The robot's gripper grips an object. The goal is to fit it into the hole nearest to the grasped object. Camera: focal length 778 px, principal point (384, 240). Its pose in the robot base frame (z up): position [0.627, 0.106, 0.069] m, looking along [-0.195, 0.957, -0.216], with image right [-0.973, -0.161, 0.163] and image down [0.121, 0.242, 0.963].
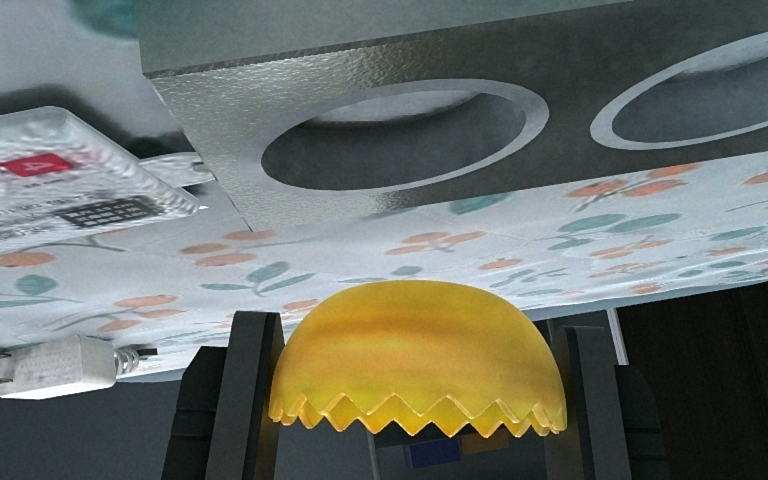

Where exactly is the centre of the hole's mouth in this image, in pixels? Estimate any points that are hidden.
(394, 147)
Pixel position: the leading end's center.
(419, 295)
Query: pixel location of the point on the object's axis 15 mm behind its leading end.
(416, 385)
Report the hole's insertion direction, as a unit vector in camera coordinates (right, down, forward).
[-0.16, -0.96, 0.22]
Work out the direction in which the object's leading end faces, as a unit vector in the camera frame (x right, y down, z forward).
[0.04, -0.95, 0.30]
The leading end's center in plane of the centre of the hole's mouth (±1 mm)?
no
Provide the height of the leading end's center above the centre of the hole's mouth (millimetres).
27 mm
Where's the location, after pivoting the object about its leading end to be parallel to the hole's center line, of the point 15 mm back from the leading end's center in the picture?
(435, 385)
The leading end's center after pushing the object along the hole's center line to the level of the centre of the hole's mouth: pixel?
(392, 144)
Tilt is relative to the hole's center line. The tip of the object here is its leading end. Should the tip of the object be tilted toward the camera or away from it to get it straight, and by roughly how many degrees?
Toward the camera, 5.6°
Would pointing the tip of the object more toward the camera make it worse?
No
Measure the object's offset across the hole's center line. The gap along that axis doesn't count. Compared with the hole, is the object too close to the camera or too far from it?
Too close
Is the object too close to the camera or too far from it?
Too close
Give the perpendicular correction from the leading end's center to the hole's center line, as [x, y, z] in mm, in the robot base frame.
[-0.6, 2.0, 0.0]
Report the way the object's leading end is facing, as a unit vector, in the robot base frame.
[-0.21, 0.05, -0.98]
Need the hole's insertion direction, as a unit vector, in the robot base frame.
[0.00, 0.00, -1.00]
